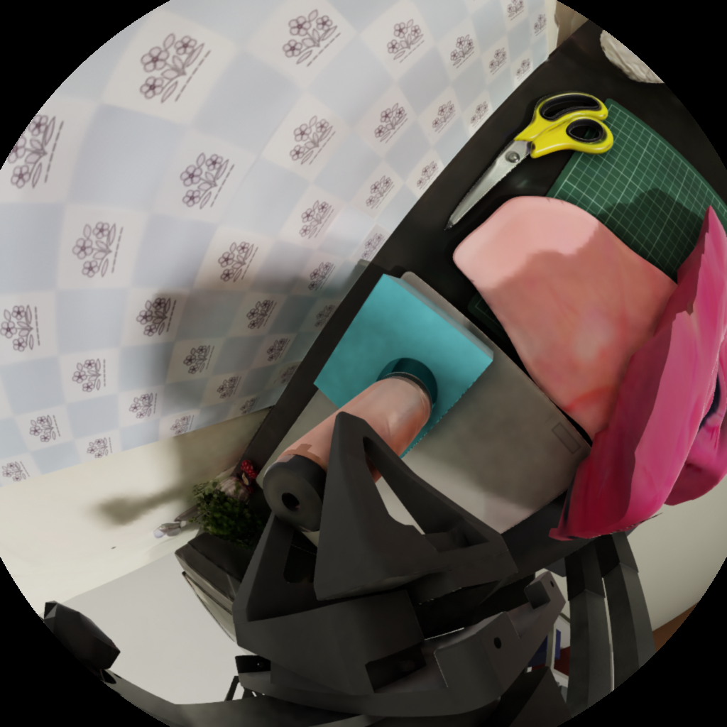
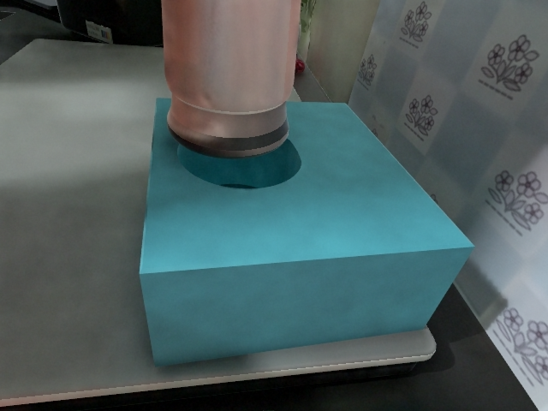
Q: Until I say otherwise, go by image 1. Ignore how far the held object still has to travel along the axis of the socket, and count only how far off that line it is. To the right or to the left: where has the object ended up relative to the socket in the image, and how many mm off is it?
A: To the left, 1 mm
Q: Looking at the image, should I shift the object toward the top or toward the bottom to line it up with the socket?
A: Shift it toward the top of the image.
